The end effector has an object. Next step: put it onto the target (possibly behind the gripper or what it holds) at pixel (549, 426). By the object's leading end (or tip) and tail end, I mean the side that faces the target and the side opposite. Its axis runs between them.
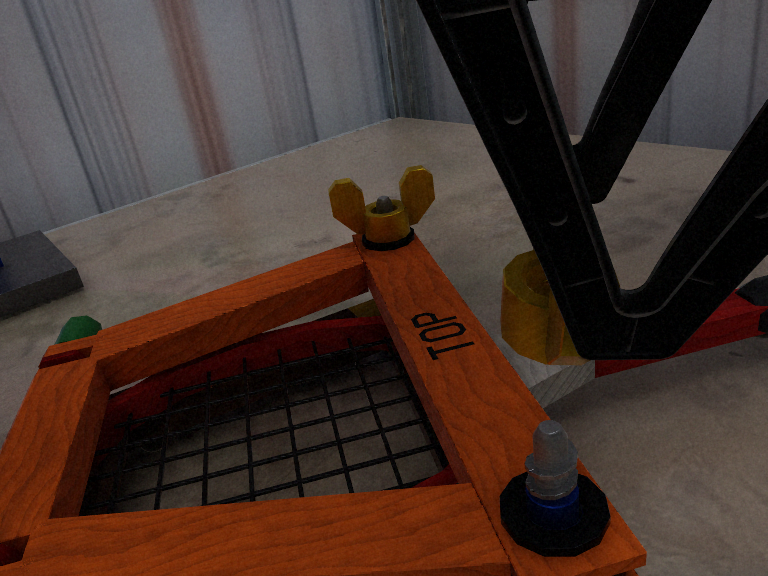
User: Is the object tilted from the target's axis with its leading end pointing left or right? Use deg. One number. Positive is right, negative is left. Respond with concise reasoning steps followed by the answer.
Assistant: Leading end at [553, 331]
10 mm back along its center line: [558, 292]
If it were straight, that would be at [552, 289]
The difference has a component of 5.5 px right
At about 5.1 px/mm, that's 5.5 / 5.1 = 1.1 mm
Its tail end leans asin(1.1 / 10) = 6° that way, so its leading end points left
Final answer: -6
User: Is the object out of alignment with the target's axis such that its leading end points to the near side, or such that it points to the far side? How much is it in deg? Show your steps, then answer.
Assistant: If it were straight, the object would be seen about 58° from end-on
It's seen about 51° from end-on
Its tail end leans 58 - 51 = 7° to the near side, so its leading end points to the far side
Final answer: far side, 7°
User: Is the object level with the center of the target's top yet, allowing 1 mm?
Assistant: no
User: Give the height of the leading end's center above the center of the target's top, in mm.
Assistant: 26.3 mm
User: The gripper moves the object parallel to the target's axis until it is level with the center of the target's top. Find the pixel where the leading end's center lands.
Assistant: [557, 429]
